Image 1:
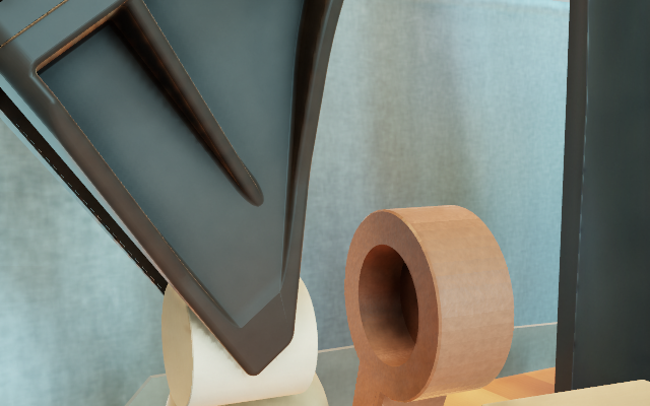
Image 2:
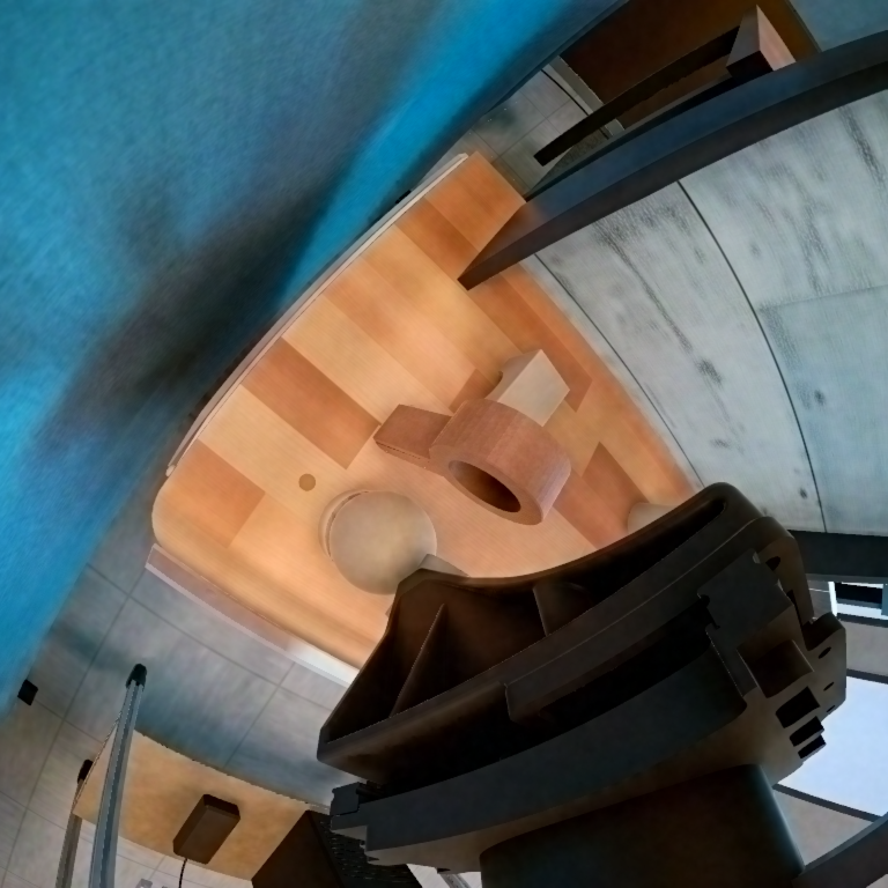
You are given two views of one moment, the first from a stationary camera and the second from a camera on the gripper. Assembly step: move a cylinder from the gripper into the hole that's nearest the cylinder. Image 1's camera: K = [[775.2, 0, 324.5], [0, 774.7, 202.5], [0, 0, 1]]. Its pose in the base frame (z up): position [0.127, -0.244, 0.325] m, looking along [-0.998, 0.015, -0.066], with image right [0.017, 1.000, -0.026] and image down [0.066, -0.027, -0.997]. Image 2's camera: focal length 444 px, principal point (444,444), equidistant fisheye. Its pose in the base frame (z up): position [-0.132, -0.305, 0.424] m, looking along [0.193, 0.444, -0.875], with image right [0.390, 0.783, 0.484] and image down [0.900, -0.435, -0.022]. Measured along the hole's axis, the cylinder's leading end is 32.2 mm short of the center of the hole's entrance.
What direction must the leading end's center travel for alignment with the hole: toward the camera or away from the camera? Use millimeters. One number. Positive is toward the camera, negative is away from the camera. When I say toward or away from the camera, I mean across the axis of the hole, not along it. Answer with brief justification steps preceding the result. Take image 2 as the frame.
Image 2: leading end at (458,574), hole at (483,487)
Image 1: leading end at (293,331), hole at (386,305)
Let g be the gap along the axis, d the offset away from image 2's camera, and s the offset to the right in image 2
s ≈ 10.4 mm
In image 2 it looks 32.8 mm out along the axis: 0.95 g + 0.3 d - 0.01 s = 32.8
In image 1 it looks 3.4 mm across the axis (down is positive): 0.95 d - 0.32 s = 3.4
Solving: g = 32.4 mm, d = 7.1 mm
Answer: 7.1

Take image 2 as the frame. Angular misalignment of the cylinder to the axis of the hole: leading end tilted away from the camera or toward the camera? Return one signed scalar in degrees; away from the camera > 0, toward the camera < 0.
1

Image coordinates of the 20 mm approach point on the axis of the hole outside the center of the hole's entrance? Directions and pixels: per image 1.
(318,313)

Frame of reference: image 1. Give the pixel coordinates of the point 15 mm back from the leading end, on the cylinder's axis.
(233,337)

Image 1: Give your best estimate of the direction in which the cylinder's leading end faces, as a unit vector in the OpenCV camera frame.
[0.91, -0.03, 0.41]

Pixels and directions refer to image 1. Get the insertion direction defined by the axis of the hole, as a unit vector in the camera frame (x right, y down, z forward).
[0.91, -0.05, 0.42]

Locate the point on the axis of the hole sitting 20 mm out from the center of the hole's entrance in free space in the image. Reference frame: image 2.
(455,530)

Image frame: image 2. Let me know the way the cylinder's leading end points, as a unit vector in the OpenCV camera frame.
[0.55, -0.76, 0.35]

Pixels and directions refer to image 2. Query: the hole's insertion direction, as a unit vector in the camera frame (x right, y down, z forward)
[0.56, -0.76, 0.33]

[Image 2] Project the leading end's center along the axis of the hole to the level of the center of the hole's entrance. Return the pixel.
(503,506)

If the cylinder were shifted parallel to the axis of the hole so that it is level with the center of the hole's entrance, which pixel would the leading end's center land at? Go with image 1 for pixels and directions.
(411,315)
